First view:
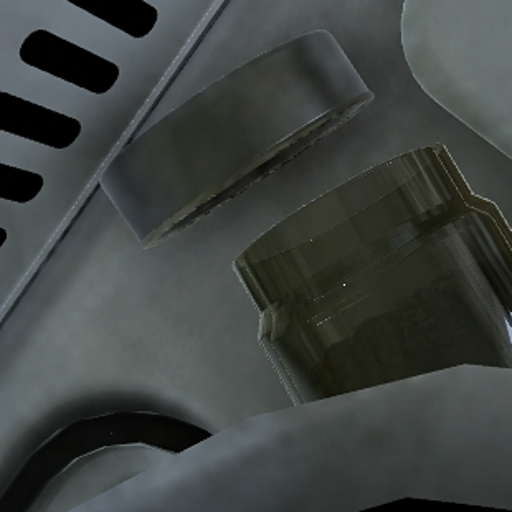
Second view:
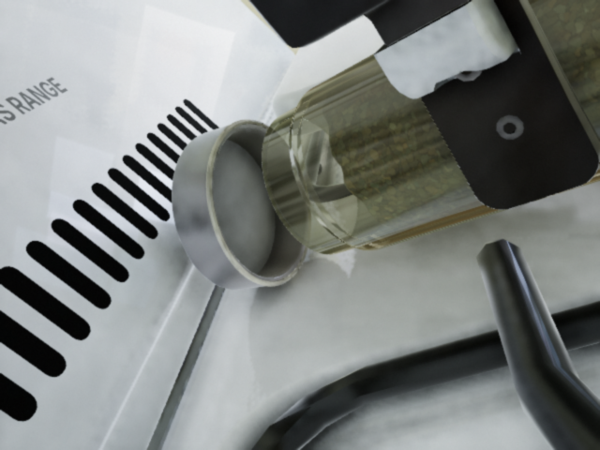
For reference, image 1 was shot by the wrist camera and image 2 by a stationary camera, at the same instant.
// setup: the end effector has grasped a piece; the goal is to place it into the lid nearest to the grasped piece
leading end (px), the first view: [338, 206]
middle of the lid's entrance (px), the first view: [259, 173]
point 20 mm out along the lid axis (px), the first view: [326, 272]
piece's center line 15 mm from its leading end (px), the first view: [383, 283]
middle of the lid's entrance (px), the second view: [265, 201]
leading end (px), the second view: [314, 182]
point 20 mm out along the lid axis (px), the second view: [328, 187]
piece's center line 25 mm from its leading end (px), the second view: [391, 150]
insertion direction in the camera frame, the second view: [-0.83, 0.16, 0.53]
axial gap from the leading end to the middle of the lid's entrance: 11.9 mm
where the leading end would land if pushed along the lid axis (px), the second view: [278, 191]
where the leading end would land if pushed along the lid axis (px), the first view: [298, 146]
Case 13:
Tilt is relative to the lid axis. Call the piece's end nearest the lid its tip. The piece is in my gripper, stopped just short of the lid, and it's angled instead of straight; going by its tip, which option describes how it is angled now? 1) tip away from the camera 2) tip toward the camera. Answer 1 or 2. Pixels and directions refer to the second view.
1
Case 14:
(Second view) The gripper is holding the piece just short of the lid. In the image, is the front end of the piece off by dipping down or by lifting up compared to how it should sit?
down
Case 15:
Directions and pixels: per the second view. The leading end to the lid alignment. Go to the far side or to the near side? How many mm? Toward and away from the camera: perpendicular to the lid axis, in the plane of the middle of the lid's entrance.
near side, 7.5 mm
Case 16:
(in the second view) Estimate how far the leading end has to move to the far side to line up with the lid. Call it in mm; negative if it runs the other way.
-7.5
